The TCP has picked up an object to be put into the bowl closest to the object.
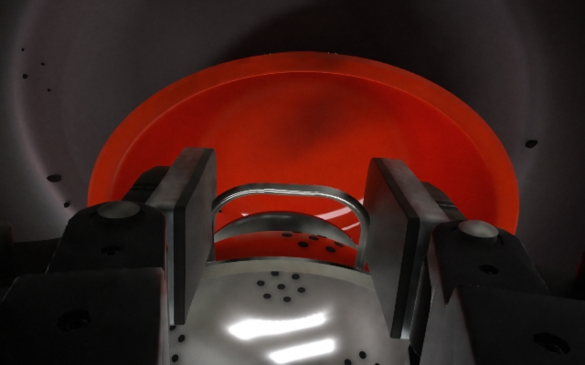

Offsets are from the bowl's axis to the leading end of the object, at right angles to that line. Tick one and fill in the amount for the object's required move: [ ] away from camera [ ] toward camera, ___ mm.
Away from camera, 9.0 mm
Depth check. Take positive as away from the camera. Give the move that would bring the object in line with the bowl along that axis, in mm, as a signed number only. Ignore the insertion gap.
+9.0
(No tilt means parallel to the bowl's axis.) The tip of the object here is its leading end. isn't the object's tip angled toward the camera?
no
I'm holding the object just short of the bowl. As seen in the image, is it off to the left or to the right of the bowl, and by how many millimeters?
To the left, 7.3 mm
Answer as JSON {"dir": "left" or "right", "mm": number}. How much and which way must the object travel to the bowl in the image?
{"dir": "right", "mm": 7.3}
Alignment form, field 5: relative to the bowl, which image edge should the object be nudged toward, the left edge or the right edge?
Right edge
